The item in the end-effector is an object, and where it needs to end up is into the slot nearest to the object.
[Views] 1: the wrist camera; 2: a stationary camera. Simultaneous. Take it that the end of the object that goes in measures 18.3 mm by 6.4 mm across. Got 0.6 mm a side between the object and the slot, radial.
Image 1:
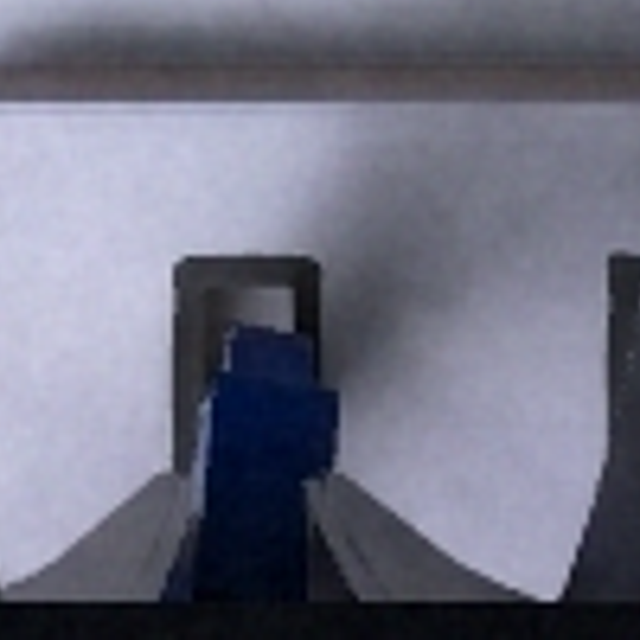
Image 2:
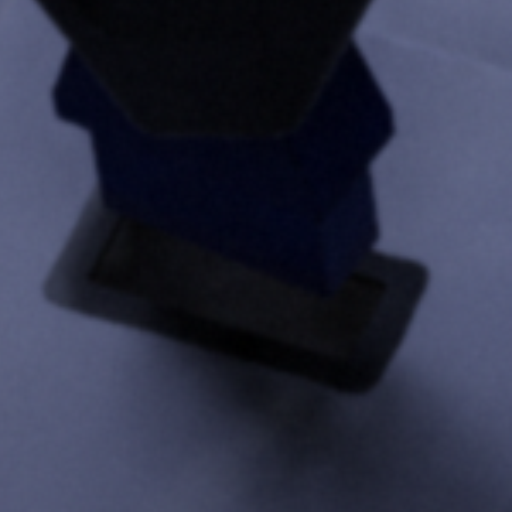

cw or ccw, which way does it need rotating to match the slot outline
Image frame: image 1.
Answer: ccw
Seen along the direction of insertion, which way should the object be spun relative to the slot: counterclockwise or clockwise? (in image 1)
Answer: It should be spun counterclockwise.
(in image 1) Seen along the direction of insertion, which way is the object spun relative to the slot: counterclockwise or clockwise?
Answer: It's spun clockwise.
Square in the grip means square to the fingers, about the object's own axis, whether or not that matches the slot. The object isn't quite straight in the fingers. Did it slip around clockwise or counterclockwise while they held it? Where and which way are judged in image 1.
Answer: It slipped around clockwise, 10 degrees.
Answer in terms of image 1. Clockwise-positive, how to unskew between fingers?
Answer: -10°
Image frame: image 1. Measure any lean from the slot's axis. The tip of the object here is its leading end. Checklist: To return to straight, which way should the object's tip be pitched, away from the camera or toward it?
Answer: The tip should be pitched 5° away from the camera.
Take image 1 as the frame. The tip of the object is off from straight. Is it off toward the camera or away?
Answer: toward
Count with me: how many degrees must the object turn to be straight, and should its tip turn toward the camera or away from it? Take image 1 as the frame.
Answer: 5 degrees, away from the camera.
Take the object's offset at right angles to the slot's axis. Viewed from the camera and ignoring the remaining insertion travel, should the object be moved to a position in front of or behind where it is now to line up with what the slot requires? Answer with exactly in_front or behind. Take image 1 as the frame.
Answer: behind
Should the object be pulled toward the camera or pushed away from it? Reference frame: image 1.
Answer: pushed
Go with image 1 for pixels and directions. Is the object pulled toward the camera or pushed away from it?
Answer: pulled
